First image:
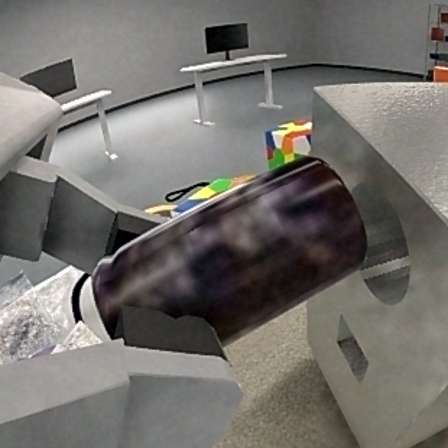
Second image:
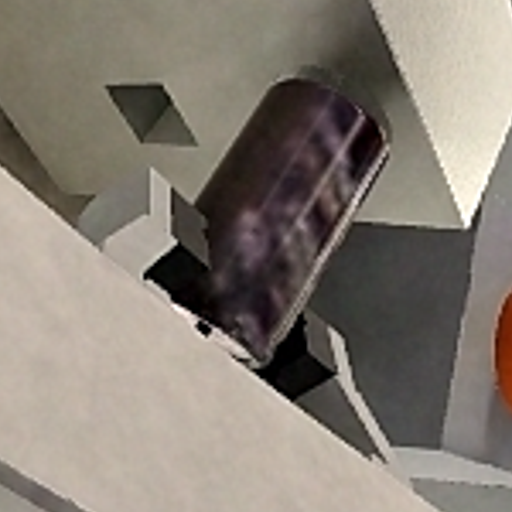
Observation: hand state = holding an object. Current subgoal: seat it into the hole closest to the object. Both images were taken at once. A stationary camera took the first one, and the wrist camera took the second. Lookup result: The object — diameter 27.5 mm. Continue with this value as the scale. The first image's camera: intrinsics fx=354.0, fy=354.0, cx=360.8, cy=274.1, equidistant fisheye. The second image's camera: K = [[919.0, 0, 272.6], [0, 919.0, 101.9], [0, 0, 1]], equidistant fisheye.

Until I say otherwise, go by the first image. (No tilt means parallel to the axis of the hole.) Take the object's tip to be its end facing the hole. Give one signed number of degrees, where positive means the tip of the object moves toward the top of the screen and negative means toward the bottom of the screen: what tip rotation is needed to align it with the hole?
-12
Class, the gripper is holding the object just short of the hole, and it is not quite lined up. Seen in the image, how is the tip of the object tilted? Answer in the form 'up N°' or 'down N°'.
up 12°
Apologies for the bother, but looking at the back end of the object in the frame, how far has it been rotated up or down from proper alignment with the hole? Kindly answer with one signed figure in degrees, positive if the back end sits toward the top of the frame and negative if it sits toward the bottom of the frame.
-12°
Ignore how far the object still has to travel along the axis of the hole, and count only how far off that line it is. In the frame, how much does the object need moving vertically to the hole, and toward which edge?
9.4 mm, toward the bottom edge
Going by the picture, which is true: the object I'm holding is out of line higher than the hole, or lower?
higher
